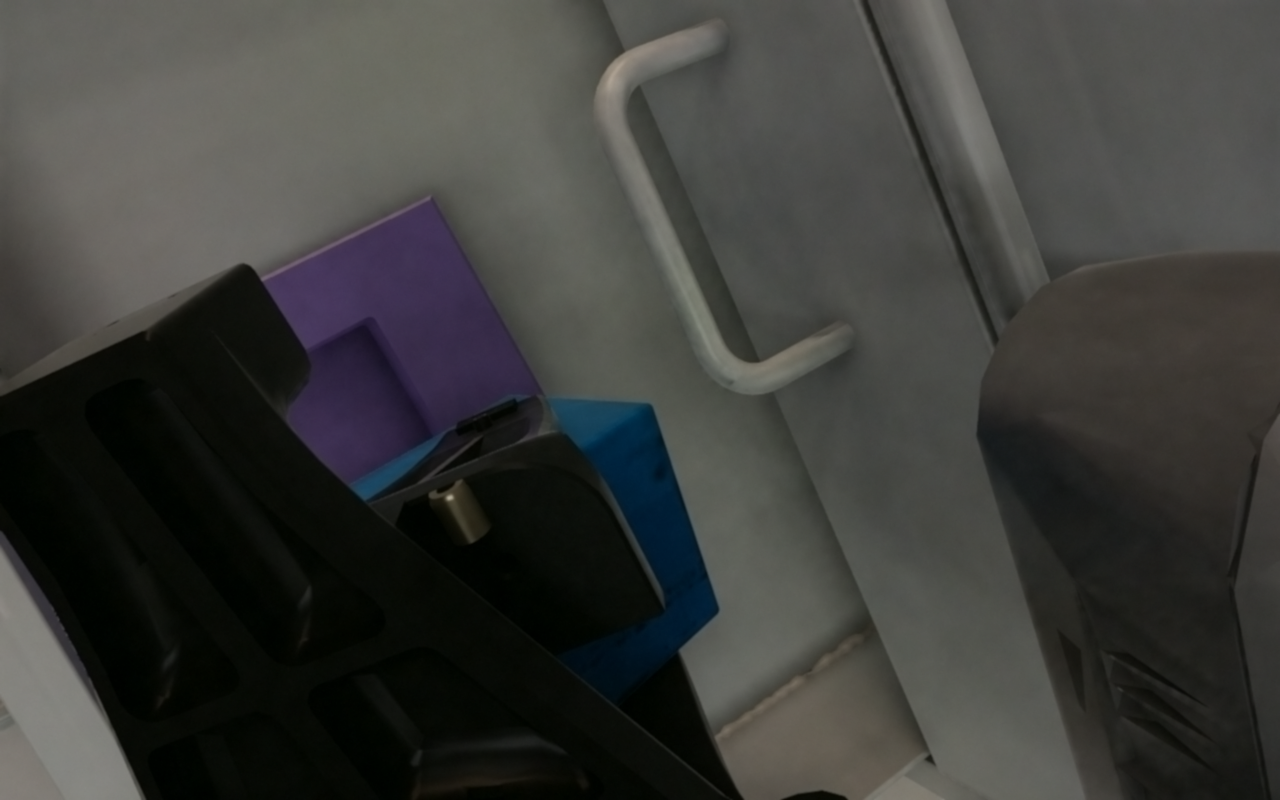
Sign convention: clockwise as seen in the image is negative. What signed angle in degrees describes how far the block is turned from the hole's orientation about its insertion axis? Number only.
-4.7
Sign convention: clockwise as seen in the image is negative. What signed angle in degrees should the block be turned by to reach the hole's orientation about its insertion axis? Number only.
4.7
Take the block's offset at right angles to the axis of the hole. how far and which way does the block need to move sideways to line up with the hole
27.1 mm left
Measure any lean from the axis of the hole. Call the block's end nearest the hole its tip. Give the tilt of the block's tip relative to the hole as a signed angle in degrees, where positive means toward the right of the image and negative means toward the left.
-20.2°
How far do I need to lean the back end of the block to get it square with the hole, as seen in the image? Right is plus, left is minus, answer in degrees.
-20.2°
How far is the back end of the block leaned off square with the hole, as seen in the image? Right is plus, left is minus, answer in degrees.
20.2°
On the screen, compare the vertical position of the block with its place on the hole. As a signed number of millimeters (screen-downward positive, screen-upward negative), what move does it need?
-15.7 mm
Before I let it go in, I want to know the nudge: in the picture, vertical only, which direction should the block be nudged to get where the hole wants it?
Up
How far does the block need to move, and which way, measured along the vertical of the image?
15.7 mm toward the top
